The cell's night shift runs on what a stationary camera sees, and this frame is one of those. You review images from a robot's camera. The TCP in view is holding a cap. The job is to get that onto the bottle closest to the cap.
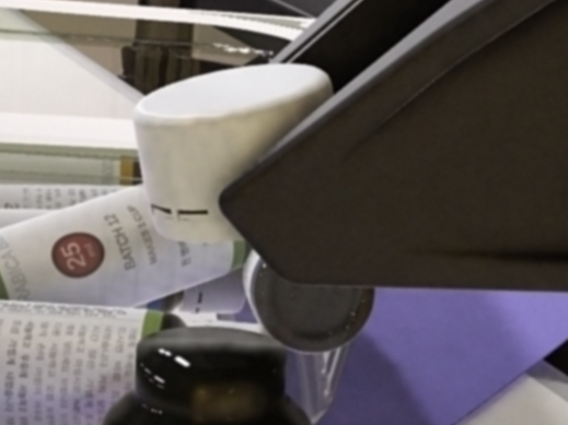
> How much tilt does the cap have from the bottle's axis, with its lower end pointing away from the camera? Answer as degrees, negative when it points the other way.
+3
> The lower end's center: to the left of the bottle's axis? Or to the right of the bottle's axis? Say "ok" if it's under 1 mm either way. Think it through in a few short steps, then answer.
Lower end at [252, 209], bottle at [212, 348]
Gap along the axis ≈ 14.6 mm
Pushed straight on, it lands at [244, 339]
Its miss has a component of 32.2 px to the right
Scale that way ≈ 9.34 px/mm
Offset = 32.2 / 9.34 = 3.4 mm
Final answer: right
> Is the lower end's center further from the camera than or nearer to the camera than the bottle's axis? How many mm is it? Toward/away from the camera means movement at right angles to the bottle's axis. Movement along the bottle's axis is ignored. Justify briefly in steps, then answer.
Lower end at [252, 209], bottle at [212, 348]
Gap along the axis ≈ 14.6 mm
Pushed straight on, it lands at [244, 339]
Its miss has a component of 10.6 px further from the camera
Scale that way ≈ 2.86 px/mm
Offset = 10.6 / 2.86 = 3.7 mm
Final answer: further, 3.7 mm
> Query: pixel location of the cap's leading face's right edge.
[349, 192]
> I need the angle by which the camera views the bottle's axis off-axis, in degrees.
72°
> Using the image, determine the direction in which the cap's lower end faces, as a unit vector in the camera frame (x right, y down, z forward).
[0.15, 0.96, 0.25]
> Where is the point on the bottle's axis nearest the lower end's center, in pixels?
[219, 216]
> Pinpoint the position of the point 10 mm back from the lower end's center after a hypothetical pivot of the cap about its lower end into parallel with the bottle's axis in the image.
[257, 118]
